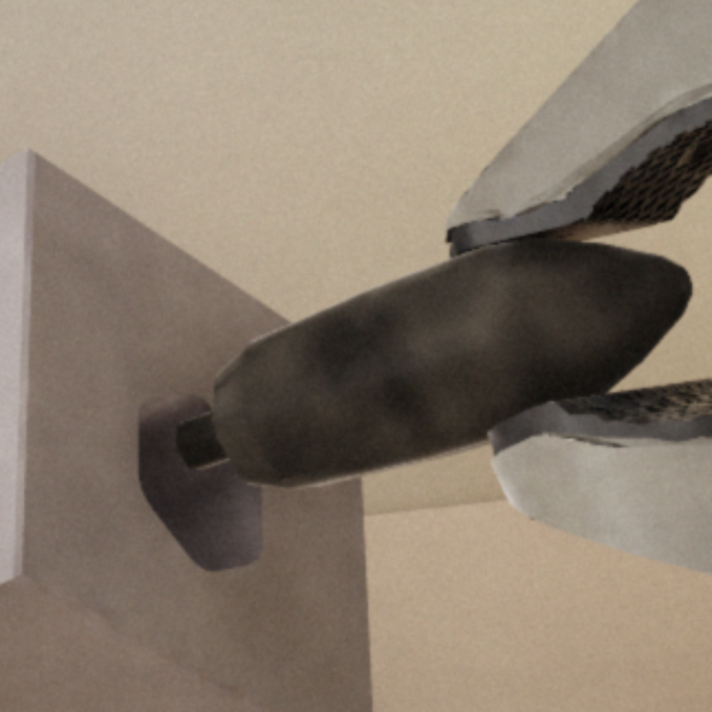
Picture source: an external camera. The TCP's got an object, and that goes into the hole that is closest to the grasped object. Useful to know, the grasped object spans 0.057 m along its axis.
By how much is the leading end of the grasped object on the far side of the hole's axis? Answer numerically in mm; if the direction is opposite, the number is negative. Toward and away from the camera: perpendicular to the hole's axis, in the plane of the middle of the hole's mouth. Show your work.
Leading end at [191, 445], hole at [201, 481]
Gap along the axis ≈ 4.8 mm
Pushed straight in, it lands at [156, 462]
Its miss has a component of 32.0 px toward the camera
Scale that way ≈ 5.38 px/mm
Offset = 32.0 / 5.38 = 5.9 mm
Answer: -5.9

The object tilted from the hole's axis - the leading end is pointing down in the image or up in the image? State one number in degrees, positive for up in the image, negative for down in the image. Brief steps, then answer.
Leading end at [191, 445]
50 mm back along its center line: [619, 303]
If it were straight, that would be at [587, 251]
The difference has a component of 61.3 px down in the image
At about 10.58 px/mm, that's 61.3 / 10.58 = 5.8 mm
Its tail end leans asin(5.8 / 50) = 7° that way, so its leading end points up in the image
Answer: 7

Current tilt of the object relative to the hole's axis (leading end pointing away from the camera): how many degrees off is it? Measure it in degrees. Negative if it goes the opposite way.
-3

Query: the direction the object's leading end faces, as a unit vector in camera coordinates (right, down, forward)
[-0.83, 0.29, 0.48]

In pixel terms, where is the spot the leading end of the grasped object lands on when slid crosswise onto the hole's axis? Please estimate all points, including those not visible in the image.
[235, 464]

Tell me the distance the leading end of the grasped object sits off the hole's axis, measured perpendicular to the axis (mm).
7.1 mm
